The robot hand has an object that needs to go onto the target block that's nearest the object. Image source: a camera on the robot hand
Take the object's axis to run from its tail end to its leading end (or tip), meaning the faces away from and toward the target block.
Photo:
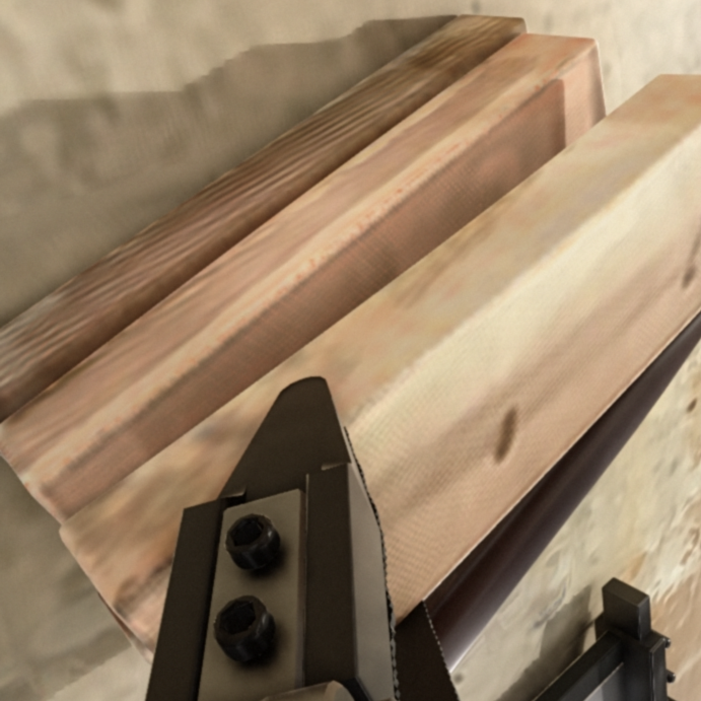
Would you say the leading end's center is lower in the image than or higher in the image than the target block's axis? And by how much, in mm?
Lower, 1.0 mm
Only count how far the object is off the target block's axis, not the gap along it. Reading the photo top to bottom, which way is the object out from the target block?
Toward the bottom
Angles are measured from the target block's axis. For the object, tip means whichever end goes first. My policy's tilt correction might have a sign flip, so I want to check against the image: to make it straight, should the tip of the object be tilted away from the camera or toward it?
The tip should be tilted toward the camera.
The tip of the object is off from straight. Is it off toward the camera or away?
away
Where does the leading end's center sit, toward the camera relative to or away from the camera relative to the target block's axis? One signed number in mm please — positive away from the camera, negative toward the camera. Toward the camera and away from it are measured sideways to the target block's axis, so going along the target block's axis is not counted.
2.2
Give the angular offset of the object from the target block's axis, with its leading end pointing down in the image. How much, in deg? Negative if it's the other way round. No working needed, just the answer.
3
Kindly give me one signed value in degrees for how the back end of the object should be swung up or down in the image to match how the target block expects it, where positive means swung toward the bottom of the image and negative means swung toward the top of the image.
+3°
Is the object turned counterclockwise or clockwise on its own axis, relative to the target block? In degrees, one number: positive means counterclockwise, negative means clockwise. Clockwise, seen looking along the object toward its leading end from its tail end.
-4
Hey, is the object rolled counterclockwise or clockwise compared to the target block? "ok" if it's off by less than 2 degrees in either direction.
Clockwise
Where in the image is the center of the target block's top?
(402, 304)
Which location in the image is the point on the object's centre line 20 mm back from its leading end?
(532, 363)
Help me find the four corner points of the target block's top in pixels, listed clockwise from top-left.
(23, 489), (600, 34), (619, 198), (164, 628)
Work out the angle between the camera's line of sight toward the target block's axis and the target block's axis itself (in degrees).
47 degrees
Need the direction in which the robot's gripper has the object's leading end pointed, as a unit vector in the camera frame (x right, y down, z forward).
[-0.65, -0.26, 0.71]
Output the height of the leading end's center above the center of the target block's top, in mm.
15.3 mm
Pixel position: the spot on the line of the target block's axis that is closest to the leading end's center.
(452, 327)
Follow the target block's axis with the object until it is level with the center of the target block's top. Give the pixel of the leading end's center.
(406, 311)
